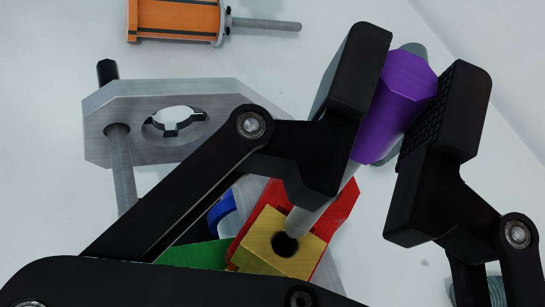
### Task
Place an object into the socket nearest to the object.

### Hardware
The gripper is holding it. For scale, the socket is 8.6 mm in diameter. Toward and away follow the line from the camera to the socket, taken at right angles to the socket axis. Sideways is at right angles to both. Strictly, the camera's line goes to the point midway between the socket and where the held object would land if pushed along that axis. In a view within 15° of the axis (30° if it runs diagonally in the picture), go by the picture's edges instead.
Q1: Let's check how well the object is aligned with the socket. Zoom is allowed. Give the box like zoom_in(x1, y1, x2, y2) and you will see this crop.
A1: zoom_in(250, 160, 350, 260)
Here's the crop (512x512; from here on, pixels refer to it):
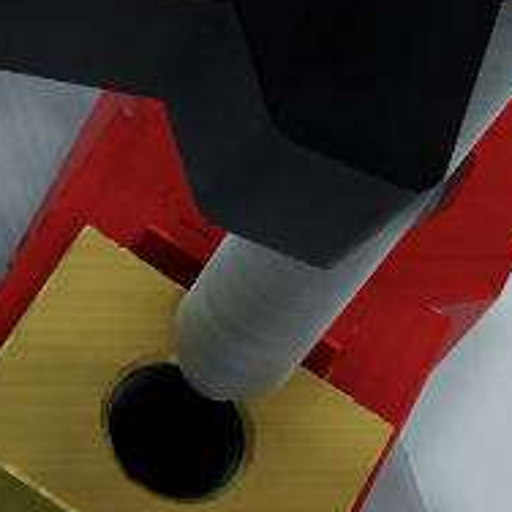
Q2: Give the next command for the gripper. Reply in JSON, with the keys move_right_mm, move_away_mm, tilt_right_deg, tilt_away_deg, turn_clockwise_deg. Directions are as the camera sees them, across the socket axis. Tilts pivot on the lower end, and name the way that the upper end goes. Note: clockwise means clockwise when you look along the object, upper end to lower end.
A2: {"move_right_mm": 0.4, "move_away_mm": -3.2, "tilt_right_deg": 0, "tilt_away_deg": 2, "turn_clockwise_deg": 0}
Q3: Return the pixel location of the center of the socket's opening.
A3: (177, 428)
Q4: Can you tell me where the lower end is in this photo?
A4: (217, 363)
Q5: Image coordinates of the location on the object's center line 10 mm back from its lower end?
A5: (267, 295)
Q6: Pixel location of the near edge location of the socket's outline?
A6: (140, 478)
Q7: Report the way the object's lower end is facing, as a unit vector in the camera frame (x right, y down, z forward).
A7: [-0.27, 0.53, 0.80]
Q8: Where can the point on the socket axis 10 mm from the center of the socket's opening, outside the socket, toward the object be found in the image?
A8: (228, 359)
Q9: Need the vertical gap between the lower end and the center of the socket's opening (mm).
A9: 3.7 mm
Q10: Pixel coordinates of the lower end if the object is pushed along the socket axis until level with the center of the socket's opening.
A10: (198, 388)
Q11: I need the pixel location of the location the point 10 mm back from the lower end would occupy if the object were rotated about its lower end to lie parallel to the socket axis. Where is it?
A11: (270, 291)
